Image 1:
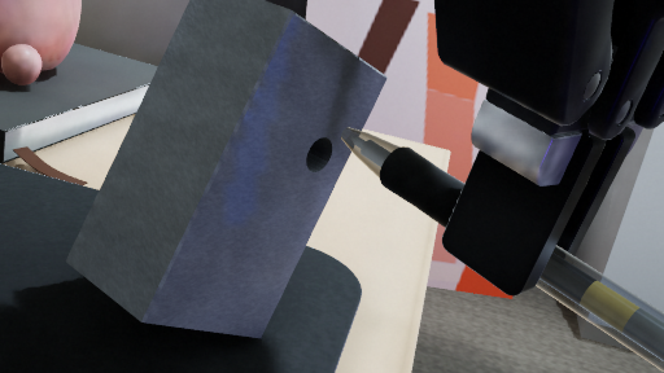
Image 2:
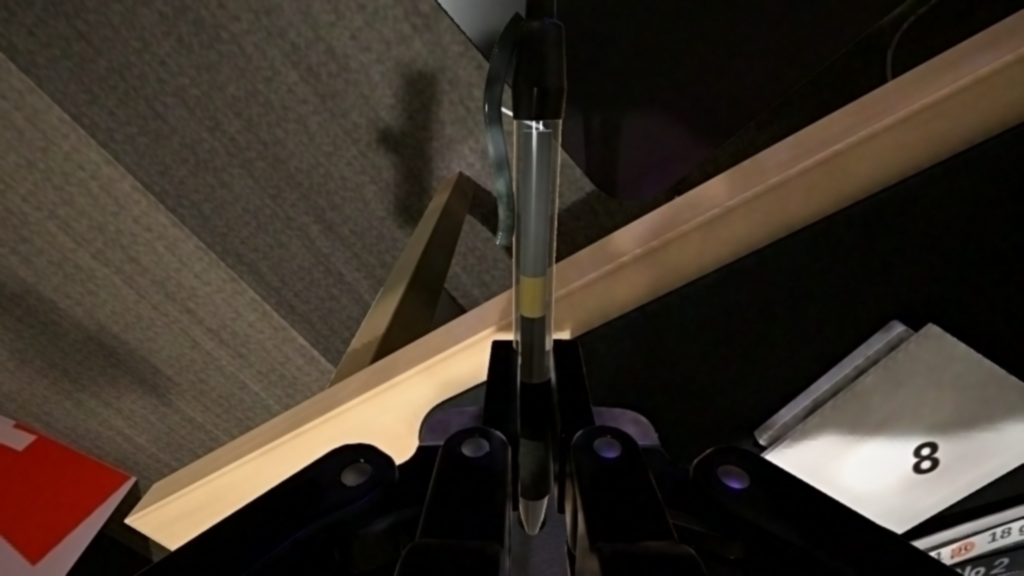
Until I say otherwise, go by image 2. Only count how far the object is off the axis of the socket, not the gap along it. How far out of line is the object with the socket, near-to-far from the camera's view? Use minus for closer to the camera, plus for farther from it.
-8.4 mm

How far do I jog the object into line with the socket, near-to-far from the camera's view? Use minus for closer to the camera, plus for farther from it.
+8.4 mm

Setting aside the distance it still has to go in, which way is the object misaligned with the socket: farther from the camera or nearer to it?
Nearer

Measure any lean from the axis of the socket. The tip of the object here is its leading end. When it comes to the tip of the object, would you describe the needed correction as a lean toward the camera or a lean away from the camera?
Away

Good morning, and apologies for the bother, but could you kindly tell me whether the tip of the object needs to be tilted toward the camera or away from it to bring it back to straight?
Away

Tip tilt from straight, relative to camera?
8° toward the camera.
